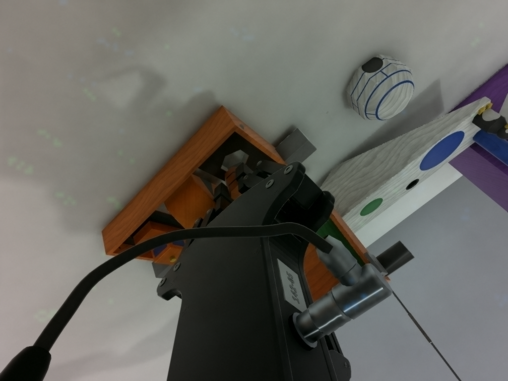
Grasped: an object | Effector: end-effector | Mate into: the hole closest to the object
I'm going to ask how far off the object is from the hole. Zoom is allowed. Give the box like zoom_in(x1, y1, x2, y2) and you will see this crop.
zoom_in(170, 120, 270, 220)
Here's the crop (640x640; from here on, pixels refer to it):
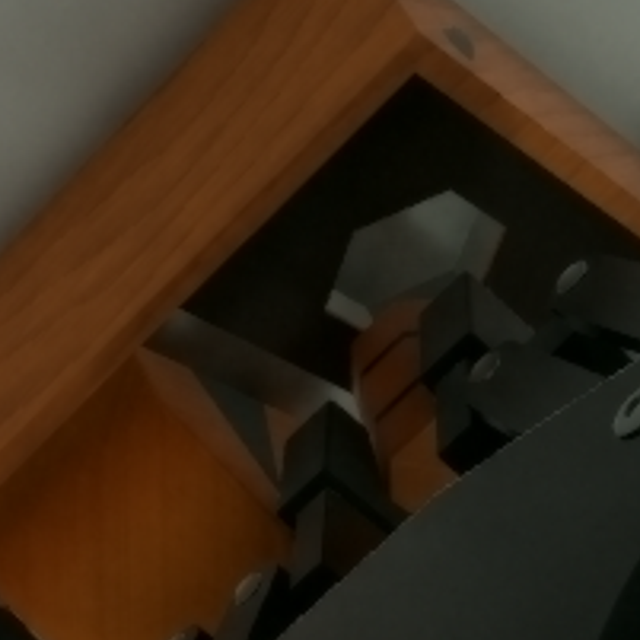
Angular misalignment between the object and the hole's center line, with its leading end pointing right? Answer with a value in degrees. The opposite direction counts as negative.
6
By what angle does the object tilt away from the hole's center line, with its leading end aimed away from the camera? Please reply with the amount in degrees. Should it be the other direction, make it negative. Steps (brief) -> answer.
If it were straight, the object would be seen about 52° from end-on
It's seen about 36° from end-on
Its back end leans 52 - 36 = 16° closer to the camera, so its leading end points farther from the camera
So: 16
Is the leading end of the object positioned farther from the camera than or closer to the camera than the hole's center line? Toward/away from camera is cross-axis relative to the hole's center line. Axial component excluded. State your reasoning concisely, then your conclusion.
Leading end at (421, 357), hole at (417, 270)
Gap along the axis ≈ 2.5 mm
Pushed straight in, it lands at (412, 341)
Its miss has a component of 58.4 px farther from the camera
Scale that way ≈ 6.19 px/mm
Offset = 58.4 / 6.19 = 9.4 mm
So: Farther
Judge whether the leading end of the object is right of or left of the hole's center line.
Left
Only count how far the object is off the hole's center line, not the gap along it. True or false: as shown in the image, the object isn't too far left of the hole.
False
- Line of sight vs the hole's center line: 49°
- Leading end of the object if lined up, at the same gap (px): (427, 286)
